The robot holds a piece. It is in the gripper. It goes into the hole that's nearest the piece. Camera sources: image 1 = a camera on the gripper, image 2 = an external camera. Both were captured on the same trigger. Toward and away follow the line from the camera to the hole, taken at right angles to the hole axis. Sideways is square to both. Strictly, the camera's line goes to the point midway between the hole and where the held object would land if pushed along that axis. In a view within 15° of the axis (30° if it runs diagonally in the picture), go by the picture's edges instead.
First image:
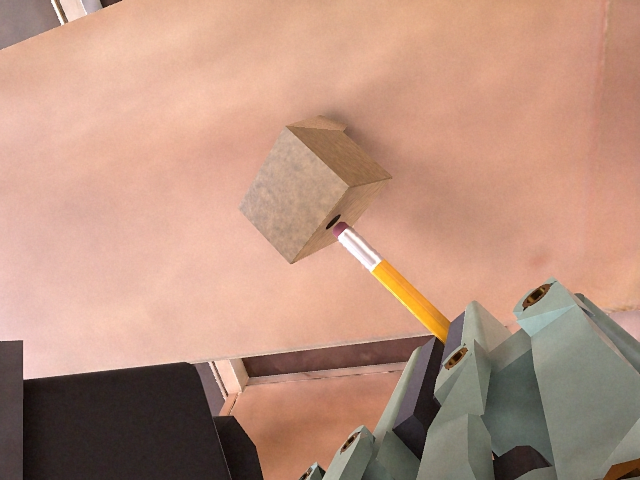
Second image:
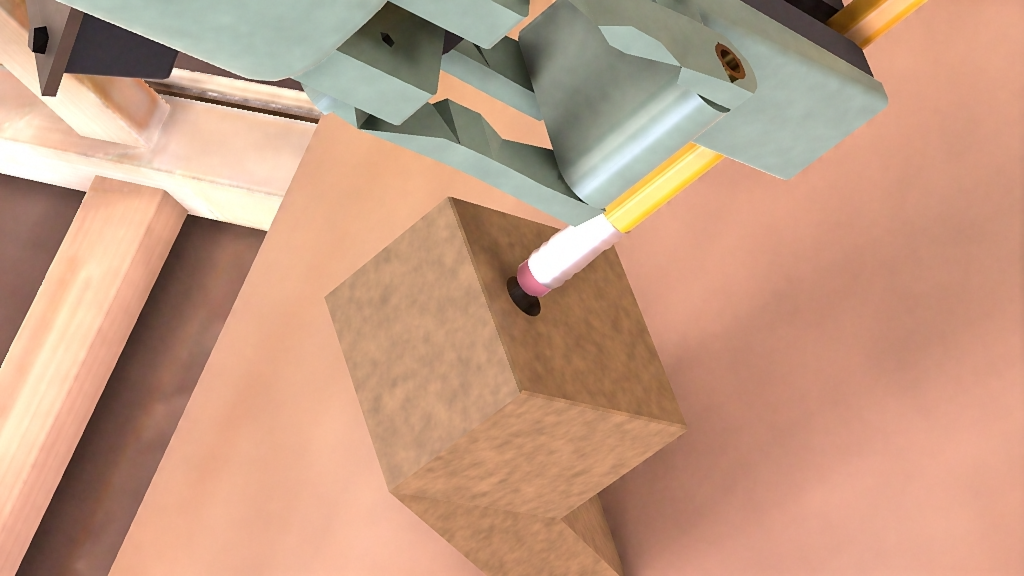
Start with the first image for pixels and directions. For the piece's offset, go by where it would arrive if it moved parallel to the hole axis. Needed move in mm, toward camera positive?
-1.7 mm
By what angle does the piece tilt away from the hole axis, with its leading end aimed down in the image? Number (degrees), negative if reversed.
0
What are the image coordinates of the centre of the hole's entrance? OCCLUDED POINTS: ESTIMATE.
(333, 222)
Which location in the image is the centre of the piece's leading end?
(336, 226)
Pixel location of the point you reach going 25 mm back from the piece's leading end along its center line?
(383, 271)
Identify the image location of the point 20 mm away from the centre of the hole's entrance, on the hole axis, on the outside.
(369, 257)
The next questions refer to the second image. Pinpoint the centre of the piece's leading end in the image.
(526, 284)
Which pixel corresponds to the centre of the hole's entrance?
(523, 296)
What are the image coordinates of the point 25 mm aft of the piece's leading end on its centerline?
(628, 204)
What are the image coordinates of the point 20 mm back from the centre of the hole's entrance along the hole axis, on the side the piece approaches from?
(603, 234)
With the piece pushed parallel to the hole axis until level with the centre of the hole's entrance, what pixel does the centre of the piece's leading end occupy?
(516, 291)
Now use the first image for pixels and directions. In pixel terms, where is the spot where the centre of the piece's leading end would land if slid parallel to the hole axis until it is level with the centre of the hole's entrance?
(332, 221)
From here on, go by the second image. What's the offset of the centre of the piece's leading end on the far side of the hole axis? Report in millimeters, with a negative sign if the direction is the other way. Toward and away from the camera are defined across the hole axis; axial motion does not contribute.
-1.0
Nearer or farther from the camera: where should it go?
farther
